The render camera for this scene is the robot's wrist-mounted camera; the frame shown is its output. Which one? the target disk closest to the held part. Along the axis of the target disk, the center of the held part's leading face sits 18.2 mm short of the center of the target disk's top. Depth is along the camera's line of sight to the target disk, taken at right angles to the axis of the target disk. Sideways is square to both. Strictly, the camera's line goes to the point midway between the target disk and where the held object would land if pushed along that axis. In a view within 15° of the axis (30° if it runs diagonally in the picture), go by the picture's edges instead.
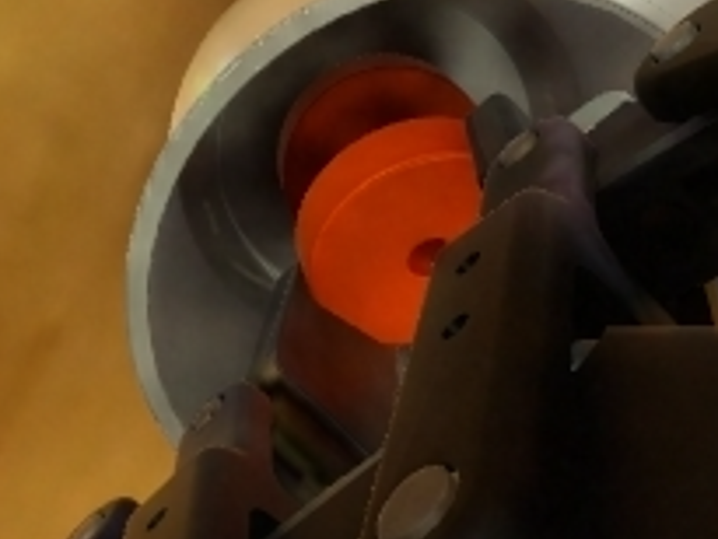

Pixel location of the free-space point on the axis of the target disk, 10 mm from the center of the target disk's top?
[403, 194]

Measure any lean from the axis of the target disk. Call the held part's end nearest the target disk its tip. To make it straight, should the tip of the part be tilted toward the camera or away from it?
The tip should be tilted 16° away from the camera.

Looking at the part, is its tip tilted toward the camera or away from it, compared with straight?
toward

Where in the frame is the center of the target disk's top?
[391, 172]

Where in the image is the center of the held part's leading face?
[411, 215]

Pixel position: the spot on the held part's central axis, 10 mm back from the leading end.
[431, 257]

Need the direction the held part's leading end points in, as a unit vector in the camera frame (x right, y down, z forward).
[-0.28, -0.62, 0.73]

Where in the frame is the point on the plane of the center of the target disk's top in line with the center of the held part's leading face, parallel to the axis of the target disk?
[387, 174]
